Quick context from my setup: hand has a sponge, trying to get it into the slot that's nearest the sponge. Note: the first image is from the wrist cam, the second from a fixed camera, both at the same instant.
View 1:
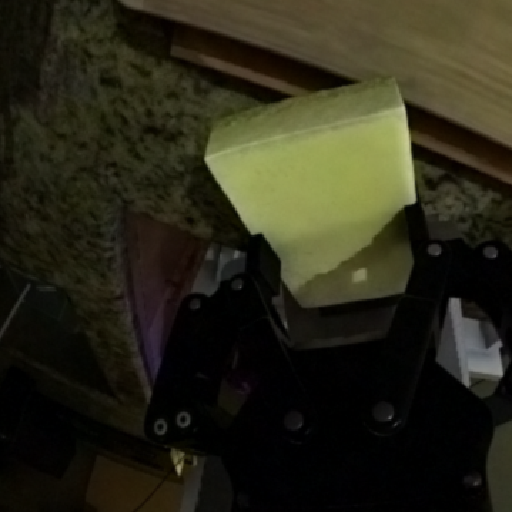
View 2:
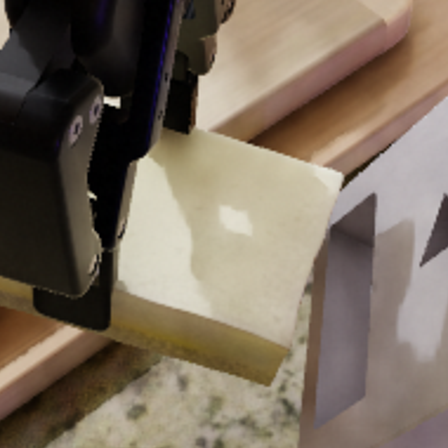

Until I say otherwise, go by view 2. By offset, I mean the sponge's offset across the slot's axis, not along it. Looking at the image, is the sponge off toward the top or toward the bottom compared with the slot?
It's off toward the top of the image.

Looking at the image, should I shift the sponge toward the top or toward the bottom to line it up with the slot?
Shift it toward the bottom of the image.

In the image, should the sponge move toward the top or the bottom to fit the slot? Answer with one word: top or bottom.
bottom

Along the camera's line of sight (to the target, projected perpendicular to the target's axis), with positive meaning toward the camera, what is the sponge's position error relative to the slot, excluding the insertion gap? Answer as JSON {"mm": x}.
{"mm": -5.2}

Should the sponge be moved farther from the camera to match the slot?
No

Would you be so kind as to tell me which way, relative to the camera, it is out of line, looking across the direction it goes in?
Away from the camera

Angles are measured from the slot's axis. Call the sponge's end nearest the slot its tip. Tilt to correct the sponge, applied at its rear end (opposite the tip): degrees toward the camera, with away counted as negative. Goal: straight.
24°

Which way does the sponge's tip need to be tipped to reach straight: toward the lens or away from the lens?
Away from the lens, by 24°.

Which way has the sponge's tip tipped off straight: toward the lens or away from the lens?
Toward the lens, by 24°.

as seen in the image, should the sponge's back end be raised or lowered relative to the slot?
it should be raised.

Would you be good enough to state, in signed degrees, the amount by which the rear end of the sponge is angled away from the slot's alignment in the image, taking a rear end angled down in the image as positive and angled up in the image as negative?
+6°

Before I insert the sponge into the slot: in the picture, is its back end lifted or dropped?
Dropped
